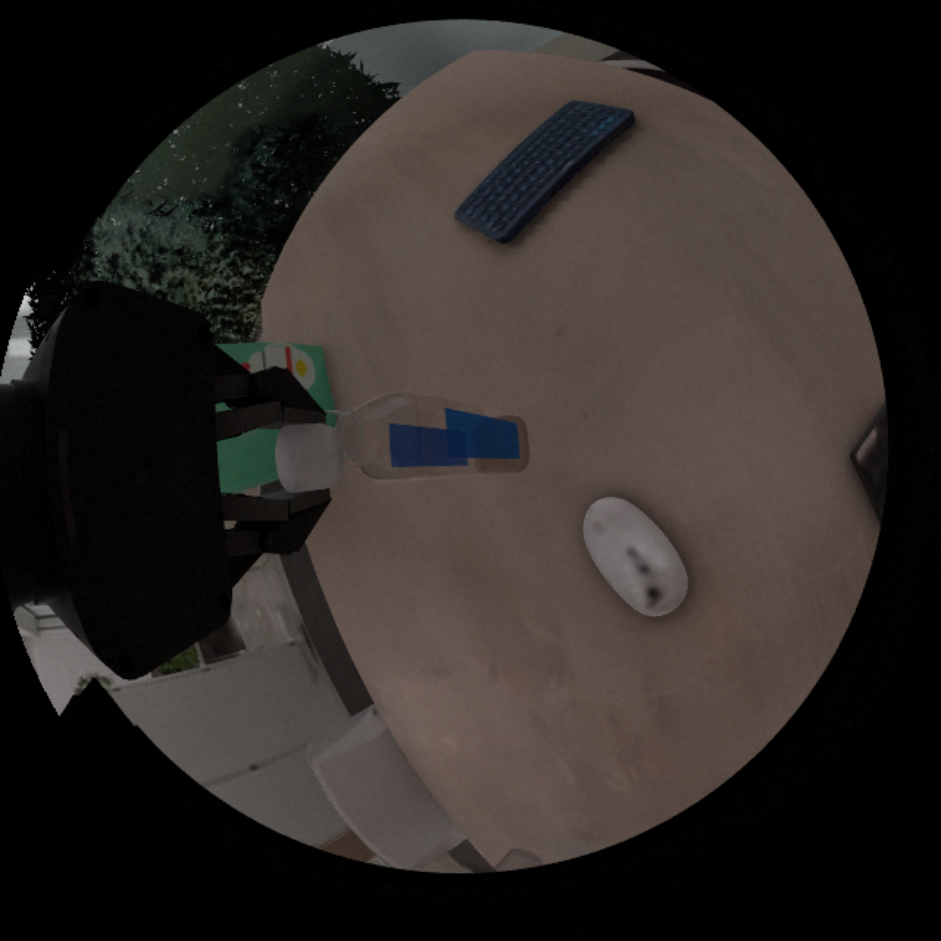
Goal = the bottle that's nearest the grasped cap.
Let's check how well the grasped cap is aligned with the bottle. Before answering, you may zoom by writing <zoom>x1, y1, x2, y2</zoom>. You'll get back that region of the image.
<zoom>260, 380, 420, 540</zoom>
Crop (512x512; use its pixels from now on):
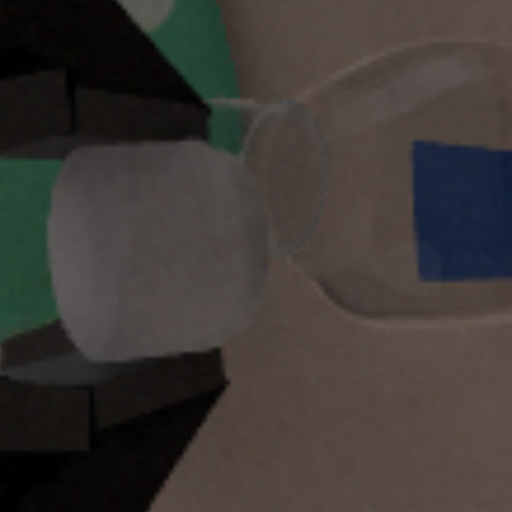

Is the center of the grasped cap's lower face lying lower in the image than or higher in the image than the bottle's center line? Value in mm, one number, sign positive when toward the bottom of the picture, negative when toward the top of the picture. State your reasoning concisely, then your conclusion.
Leading end at [222, 242], bottle at [205, 173]
Gap along the axis ≈ 7.3 mm
Pushed straight on, it lands at [261, 242]
Its miss has a component of 67.0 px toward the bottom of the picture
Scale that way ≈ 5.98 px/mm
Offset = 67.0 / 5.98 = 11.2 mm
=> +11.2

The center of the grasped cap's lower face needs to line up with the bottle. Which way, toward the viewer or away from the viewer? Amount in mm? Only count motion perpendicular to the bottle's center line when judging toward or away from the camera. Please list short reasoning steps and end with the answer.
Leading end at [222, 242], bottle at [205, 173]
Gap along the axis ≈ 7.3 mm
Pushed straight on, it lands at [261, 242]
Its miss has a component of 58.3 px toward the viewer
Scale that way ≈ 2.99 px/mm
Offset = 58.3 / 2.99 = 19.5 mm
=> 19.5 mm away
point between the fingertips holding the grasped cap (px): [143, 251]
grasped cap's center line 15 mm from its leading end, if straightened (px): [138, 241]
